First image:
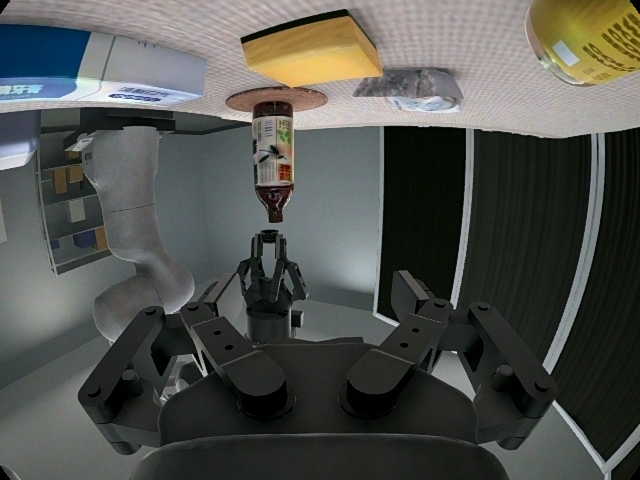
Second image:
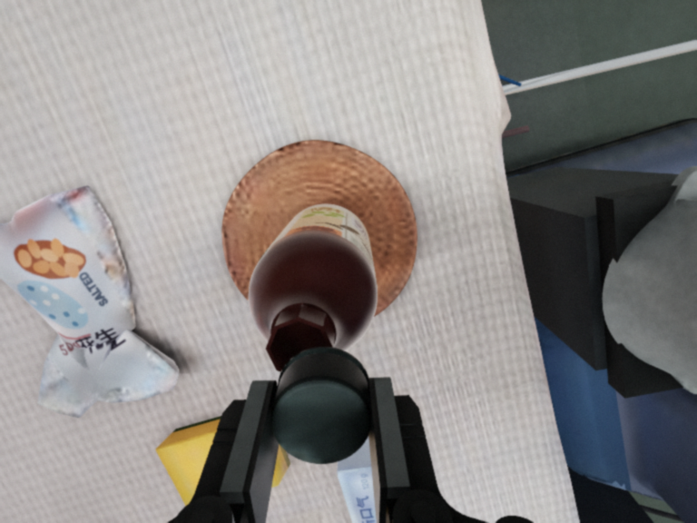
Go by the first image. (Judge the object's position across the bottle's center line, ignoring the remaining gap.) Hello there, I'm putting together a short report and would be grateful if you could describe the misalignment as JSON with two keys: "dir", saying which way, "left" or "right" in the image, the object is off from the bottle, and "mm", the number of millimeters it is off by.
{"dir": "left", "mm": 11}
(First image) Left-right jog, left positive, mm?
-11 mm
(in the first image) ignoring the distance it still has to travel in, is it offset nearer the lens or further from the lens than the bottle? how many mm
nearer the lens, 4 mm
